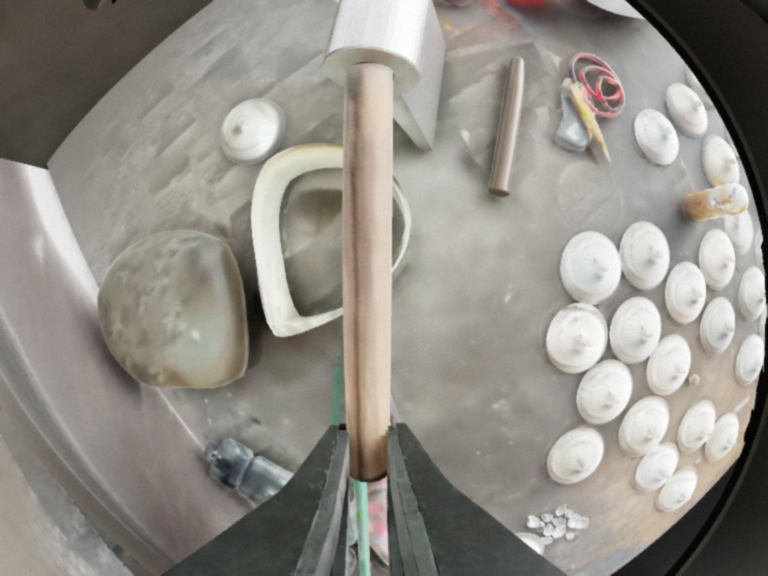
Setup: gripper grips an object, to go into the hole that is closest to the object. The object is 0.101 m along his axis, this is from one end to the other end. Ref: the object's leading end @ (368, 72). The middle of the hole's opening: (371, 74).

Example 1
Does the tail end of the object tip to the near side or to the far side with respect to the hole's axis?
far side
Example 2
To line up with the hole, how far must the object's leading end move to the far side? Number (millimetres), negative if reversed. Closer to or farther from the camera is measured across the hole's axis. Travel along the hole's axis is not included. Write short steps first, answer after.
Leading end at (368, 72), hole at (371, 74)
Gap along the axis ≈ 4.0 mm
Pushed straight in, it lands at (371, 58)
Its miss has a component of 15.2 px to the near side
Scale that way ≈ 1.97 px/mm
Offset = 15.2 / 1.97 = 7.7 mm
=> 7.7
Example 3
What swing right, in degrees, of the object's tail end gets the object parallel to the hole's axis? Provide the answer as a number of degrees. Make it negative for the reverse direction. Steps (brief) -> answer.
Leading end at (368, 72)
50 mm back along its center line: (367, 287)
If it were straight, that would be at (331, 287)
The difference has a component of 35.8 px right
At about 4.56 px/mm, that's 35.8 / 4.56 = 7.9 mm
Its tail end leans asin(7.9 / 50) = 9° that way, so its leading end points left
=> -9
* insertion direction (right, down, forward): [0.15, -0.99, -0.05]
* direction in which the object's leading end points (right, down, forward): [0.01, -0.98, -0.17]
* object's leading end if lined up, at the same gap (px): (368, 87)
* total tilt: 11°
